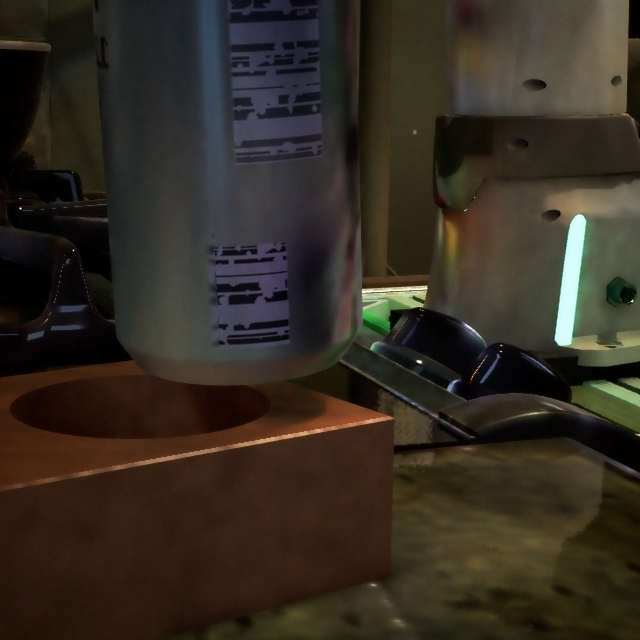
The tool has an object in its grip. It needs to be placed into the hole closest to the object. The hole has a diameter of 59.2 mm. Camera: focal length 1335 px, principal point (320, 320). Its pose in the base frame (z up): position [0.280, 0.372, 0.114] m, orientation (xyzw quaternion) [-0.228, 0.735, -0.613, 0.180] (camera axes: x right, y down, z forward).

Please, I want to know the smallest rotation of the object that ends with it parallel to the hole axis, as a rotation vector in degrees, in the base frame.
[5, 0, 0]

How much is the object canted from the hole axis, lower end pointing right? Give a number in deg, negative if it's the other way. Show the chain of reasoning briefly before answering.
Lower end at (241, 354)
50 mm back along its center line: (231, 140)
If it were straight, that would be at (242, 139)
The difference has a component of 11.5 px left
At about 4.43 px/mm, that's 11.5 / 4.43 = 2.6 mm
Its upper end leans asin(2.6 / 50) = 3° that way, so its lower end points right
Final answer: +3

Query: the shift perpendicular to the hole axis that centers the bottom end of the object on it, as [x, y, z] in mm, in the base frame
[13.7, 19.5, 0.0]

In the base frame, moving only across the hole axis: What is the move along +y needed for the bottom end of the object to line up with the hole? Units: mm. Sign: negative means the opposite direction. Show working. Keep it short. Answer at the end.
Move right ≈ -22.9 mm, along [-0.78, -0.63, 0.00]
Move farther from the camera ≈ -6.5 mm, along [0.63, -0.78, 0.00]
y: -22.9 × -0.63 + -6.5 × -0.78 = 19.5 mm
Final answer: +19.5

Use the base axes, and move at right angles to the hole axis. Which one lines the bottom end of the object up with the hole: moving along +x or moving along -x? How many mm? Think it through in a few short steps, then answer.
Move right ≈ -22.9 mm, along [-0.78, -0.63, 0.00]
Move farther from the camera ≈ -6.5 mm, along [0.63, -0.78, 0.00]
x: -22.9 × -0.78 + -6.5 × 0.63 = 13.8 mm
Final answer: 13.8 mm +x

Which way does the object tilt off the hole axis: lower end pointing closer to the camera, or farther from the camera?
farther

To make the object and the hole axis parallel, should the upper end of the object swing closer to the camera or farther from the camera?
farther

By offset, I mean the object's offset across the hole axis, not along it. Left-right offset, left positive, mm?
-22.9 mm

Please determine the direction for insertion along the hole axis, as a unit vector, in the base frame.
[0.00, 0.00, -1.00]

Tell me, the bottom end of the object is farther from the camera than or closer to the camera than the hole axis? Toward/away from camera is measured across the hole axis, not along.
farther

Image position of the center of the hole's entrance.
(142, 403)

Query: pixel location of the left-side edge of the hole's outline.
(10, 404)

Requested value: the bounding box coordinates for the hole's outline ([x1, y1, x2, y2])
[9, 374, 270, 438]

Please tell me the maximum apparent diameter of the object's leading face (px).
216

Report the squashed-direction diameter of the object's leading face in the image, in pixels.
61

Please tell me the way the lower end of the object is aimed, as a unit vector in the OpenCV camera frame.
[0.03, 0.97, 0.26]

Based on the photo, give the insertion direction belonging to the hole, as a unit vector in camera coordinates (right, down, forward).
[-0.01, 0.98, 0.18]

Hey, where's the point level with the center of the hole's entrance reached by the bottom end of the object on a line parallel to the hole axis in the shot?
(241, 396)
